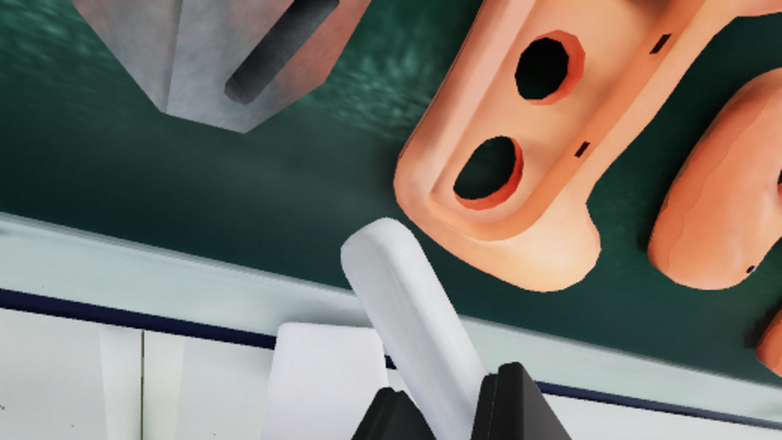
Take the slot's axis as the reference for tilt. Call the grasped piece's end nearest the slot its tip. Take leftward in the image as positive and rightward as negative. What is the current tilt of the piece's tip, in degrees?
-10°
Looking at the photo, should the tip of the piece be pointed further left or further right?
It should be pointed further left.
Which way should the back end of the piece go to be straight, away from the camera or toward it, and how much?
Away from the camera, 2 degrees.
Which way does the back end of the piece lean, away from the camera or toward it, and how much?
Toward the camera, 2 degrees.
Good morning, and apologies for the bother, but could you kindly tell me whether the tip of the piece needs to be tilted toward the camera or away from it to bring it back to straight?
Toward
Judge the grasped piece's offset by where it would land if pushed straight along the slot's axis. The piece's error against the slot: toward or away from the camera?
Away
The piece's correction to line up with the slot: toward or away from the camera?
Toward
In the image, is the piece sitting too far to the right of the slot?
No
